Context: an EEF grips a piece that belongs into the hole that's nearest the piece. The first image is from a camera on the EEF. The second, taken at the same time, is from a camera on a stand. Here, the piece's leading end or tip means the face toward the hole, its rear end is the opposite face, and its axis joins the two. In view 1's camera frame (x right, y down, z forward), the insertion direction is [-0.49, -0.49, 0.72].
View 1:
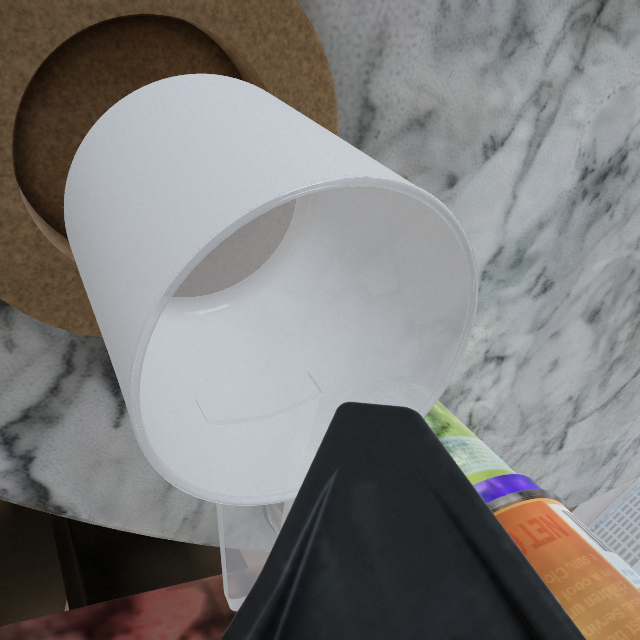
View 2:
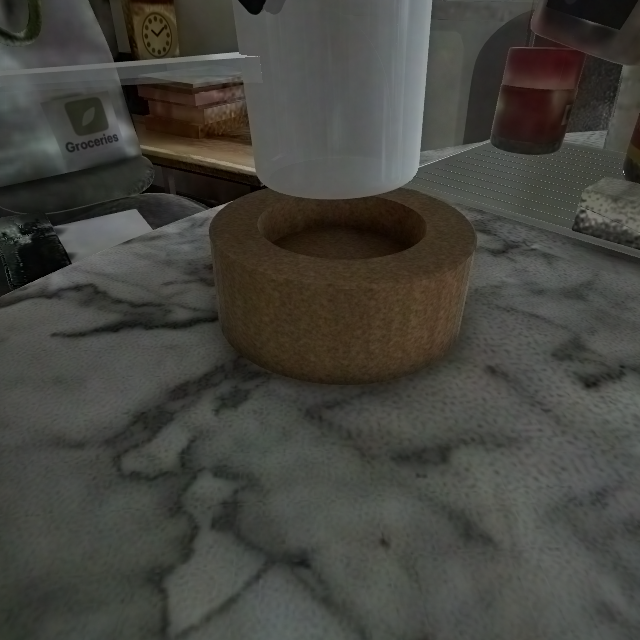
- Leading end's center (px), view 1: (198, 203)
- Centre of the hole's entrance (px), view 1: (161, 163)
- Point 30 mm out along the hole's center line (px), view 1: (219, 222)
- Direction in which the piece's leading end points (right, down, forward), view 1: [-0.45, -0.54, 0.71]
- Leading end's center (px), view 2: (337, 176)
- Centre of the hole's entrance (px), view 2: (342, 221)
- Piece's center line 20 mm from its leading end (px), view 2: (335, 98)
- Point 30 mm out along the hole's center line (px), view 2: (346, 115)
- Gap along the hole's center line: 14.7 mm
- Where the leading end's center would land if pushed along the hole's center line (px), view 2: (335, 225)
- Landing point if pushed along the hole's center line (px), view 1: (173, 177)
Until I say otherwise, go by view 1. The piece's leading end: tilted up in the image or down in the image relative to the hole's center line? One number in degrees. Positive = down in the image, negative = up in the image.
-2
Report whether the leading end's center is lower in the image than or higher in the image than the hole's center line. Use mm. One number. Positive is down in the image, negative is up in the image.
+3.1
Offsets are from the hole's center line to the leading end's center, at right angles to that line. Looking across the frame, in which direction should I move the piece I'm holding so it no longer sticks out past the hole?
To the left.
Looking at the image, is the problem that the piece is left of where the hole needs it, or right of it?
It's right of it.
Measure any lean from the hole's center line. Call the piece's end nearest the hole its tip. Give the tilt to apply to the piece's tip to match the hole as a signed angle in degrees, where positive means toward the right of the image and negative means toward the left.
-2°
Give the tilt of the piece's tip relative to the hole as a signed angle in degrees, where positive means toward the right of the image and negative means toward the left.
+2°
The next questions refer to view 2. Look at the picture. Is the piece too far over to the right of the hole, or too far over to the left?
left
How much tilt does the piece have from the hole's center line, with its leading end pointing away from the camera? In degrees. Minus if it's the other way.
-1
